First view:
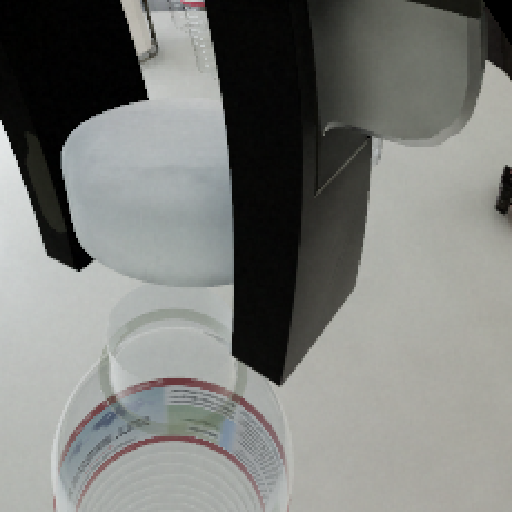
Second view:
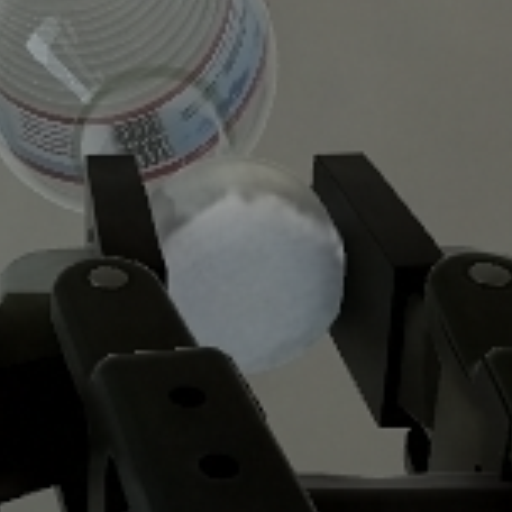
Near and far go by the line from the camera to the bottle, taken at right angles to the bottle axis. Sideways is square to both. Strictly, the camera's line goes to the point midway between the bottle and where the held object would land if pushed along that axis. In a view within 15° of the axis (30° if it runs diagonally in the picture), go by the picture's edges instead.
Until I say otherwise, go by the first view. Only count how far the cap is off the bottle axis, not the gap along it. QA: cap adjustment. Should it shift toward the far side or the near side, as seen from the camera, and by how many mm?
Far side, 3 mm
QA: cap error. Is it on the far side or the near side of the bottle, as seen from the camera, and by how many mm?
Near side, 3 mm
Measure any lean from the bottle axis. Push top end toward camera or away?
toward
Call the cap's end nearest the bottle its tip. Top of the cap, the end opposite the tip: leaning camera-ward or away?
Away
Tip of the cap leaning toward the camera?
Yes
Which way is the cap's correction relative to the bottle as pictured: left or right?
Left
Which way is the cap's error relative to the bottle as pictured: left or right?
Right
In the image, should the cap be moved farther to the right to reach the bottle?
No
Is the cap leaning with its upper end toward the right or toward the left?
Its upper end is leaning toward the right.
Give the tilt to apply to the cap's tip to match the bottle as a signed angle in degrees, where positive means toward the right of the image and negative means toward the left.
+2°
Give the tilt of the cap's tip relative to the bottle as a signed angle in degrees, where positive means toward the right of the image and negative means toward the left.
-2°
